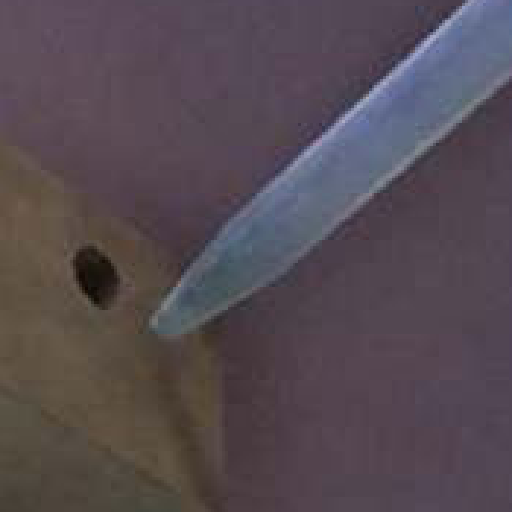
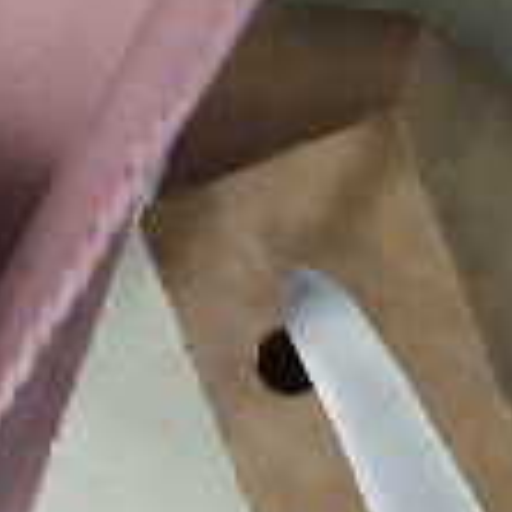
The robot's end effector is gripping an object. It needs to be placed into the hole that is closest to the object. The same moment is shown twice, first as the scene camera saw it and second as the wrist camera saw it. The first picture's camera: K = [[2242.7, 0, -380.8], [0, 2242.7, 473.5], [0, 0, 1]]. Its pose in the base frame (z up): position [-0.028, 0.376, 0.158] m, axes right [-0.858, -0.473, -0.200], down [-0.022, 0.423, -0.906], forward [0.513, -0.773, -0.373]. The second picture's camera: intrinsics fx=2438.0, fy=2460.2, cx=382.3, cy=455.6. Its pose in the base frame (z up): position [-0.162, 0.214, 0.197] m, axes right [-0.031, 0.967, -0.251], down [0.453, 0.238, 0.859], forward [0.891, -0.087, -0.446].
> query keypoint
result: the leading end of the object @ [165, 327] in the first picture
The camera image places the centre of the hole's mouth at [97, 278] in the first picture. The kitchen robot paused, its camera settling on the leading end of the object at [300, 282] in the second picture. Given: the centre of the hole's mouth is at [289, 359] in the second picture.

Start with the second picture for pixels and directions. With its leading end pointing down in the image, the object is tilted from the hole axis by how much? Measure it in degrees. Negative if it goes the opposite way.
-17.2

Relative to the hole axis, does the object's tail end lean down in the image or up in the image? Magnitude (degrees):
17.2° down

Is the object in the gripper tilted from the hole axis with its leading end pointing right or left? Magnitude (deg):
6.6° left

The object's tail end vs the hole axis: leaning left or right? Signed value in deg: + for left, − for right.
-6.6

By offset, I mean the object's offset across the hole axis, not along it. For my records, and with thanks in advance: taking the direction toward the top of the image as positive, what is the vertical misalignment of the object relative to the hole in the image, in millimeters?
+7.2 mm

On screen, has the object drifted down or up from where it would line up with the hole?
Up

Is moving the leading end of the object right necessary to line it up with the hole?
no

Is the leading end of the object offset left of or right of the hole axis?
right
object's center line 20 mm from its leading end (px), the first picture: [289, 214]
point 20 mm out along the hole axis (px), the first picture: [271, 190]
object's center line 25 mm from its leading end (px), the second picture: [336, 351]
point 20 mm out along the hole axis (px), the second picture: [289, 351]
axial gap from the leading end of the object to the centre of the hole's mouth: 2.9 mm
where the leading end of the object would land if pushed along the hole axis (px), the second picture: [300, 284]
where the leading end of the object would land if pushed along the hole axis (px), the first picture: [141, 338]

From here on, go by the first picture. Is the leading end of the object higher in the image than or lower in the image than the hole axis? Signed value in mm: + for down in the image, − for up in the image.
+7.0

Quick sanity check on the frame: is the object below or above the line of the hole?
Below
